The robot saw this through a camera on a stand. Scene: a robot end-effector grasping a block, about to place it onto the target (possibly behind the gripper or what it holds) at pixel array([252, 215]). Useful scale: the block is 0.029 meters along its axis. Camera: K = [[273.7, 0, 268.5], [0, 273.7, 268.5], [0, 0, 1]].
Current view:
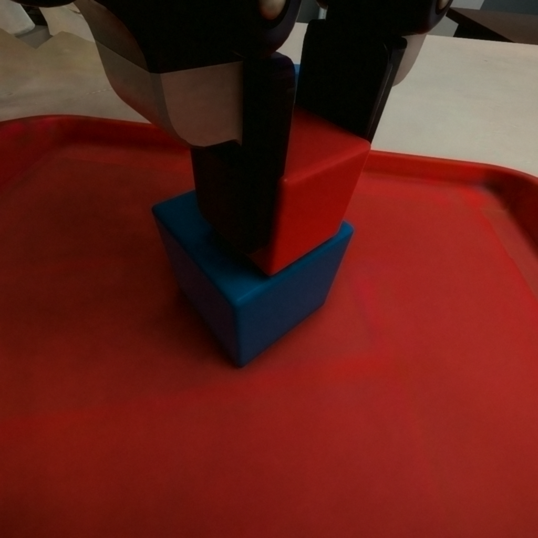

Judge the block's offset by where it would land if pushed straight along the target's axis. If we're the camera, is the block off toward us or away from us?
toward us
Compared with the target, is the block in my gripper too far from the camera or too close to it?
It's too close to the camera.
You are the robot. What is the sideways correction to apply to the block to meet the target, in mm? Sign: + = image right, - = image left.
-7 mm
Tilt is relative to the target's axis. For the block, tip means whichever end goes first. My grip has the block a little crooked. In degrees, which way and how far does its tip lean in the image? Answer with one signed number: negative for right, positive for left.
2.1°
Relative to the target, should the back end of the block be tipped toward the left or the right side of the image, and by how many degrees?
Toward the left side, 2.1 degrees
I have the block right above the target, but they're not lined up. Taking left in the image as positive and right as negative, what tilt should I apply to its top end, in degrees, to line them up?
2.1°
